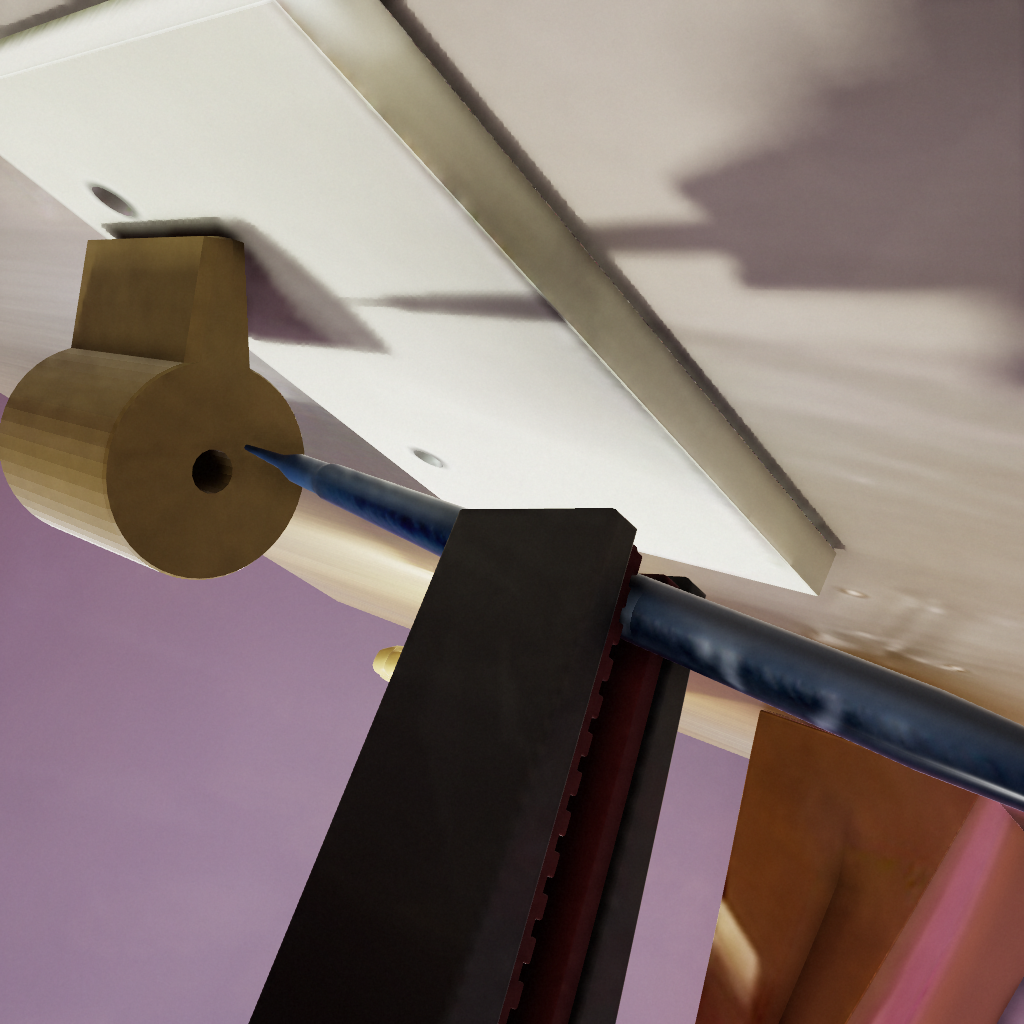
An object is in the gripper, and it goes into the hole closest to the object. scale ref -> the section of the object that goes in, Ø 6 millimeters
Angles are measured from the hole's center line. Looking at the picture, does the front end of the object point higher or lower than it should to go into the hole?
higher
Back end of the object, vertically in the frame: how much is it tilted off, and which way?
5°, down
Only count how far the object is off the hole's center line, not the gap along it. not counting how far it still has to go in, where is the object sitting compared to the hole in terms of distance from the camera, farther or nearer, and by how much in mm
farther, 4.1 mm
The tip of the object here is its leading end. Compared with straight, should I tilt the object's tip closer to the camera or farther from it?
Closer to the camera.
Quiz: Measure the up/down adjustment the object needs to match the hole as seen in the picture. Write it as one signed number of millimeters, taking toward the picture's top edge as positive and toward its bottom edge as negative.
-5.4 mm
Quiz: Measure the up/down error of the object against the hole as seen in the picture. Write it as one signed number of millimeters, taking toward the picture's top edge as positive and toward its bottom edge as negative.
+5.4 mm
